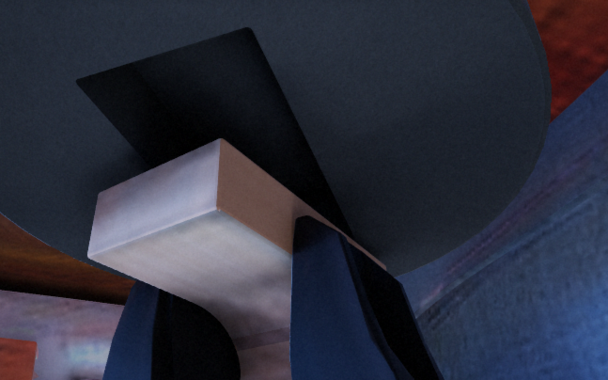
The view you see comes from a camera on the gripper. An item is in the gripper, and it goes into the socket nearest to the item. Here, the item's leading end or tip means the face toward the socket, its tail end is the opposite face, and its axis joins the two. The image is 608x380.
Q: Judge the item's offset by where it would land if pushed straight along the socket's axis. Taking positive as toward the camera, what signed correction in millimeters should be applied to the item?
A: +13.0 mm
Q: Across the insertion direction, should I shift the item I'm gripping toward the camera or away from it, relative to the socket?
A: I should shift it toward the camera.
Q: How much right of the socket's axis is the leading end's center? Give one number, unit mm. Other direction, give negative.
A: 4.8
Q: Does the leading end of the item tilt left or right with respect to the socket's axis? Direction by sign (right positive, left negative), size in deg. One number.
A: -1.8
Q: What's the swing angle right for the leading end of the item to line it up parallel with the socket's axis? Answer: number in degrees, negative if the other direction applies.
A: 1.8
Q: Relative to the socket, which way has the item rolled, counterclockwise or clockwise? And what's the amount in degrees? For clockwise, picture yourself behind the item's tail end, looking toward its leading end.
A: counterclockwise, 14.0°
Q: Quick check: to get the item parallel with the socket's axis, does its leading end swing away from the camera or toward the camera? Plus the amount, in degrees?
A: away, 4.9°
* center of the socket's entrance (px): (239, 174)
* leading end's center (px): (259, 232)
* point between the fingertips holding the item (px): (270, 259)
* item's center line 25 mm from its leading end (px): (257, 351)
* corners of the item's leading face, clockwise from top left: (97, 191), (222, 135), (386, 264), (282, 291)
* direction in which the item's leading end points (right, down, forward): [0.00, -0.88, 0.47]
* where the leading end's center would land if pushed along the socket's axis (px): (260, 213)
